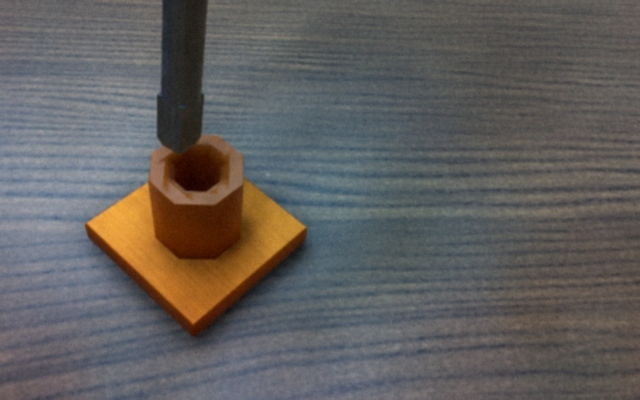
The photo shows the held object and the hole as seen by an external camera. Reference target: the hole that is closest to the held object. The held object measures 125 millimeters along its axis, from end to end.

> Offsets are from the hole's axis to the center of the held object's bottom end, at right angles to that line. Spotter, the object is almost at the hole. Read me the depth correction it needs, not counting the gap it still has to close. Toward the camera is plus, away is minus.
-6 mm

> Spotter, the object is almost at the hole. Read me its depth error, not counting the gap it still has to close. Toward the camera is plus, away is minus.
+6 mm

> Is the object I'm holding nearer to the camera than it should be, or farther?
It's nearer than it should be.

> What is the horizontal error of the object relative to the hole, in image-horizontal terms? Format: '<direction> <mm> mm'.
left 5 mm

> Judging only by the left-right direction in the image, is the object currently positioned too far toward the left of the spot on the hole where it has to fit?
Yes

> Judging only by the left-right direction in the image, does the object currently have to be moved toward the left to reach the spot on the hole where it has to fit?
No

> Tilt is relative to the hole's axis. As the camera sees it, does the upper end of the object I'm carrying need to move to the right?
No

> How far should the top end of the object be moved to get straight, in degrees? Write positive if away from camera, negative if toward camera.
-6°

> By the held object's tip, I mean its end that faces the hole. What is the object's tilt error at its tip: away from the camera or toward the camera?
The tip is off by 6° toward the camera.

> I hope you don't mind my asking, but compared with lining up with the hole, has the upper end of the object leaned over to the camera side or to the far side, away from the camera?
Far side
